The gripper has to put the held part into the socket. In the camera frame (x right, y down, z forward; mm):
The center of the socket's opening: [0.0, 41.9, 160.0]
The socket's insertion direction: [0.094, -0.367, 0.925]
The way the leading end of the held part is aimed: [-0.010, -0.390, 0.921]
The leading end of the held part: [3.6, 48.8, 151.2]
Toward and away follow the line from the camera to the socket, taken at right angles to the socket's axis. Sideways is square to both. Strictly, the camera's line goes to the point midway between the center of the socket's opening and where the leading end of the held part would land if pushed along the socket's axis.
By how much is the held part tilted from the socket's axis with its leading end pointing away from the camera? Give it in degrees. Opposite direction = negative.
-1
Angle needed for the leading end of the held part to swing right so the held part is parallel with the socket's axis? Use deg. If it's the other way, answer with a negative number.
6
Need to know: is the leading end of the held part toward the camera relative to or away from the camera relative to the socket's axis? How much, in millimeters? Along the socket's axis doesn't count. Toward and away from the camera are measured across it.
away, 3 mm
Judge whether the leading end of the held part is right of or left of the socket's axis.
right
